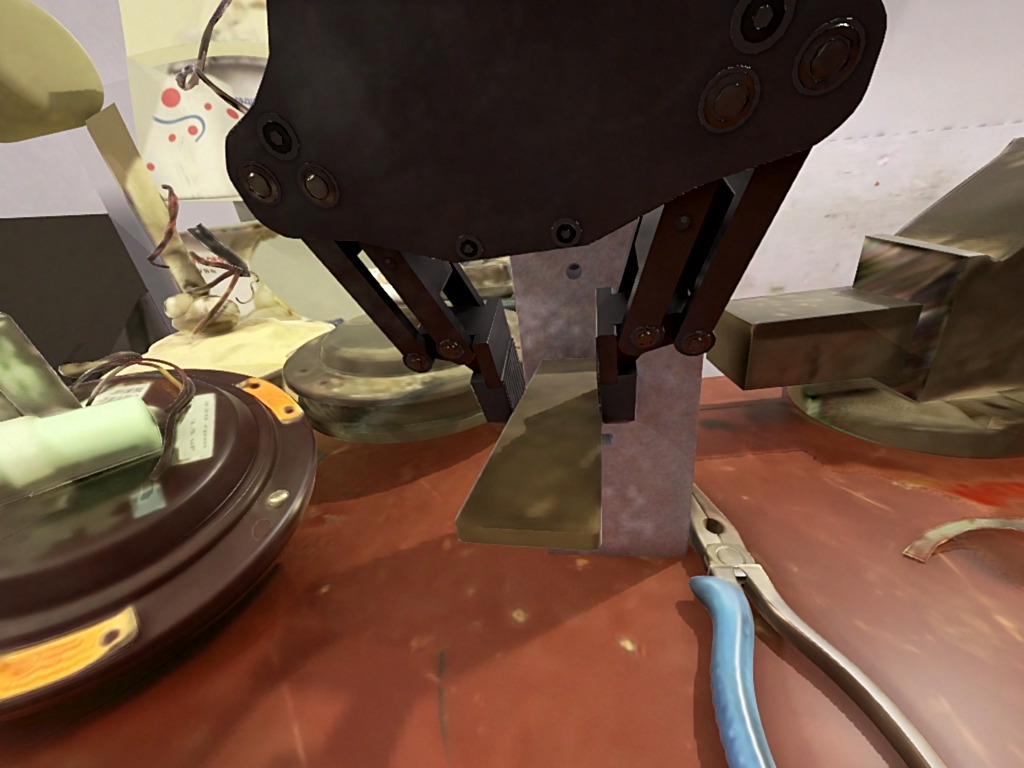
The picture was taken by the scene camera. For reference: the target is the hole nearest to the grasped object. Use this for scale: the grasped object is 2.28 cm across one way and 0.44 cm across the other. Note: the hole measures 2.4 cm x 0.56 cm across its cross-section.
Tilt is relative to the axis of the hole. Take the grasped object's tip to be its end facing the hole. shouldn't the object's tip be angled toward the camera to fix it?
yes
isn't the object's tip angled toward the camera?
no
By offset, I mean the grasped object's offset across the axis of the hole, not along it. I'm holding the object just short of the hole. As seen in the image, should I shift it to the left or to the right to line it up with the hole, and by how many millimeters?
To the right, 3.1 mm
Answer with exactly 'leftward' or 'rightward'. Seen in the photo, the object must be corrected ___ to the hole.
rightward
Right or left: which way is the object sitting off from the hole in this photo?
left
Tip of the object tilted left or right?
Right
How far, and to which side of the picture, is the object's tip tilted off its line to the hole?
4° to the right
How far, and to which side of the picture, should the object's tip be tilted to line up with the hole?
4° to the left
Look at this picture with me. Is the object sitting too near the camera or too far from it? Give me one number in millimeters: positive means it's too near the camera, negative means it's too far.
+1.6 mm
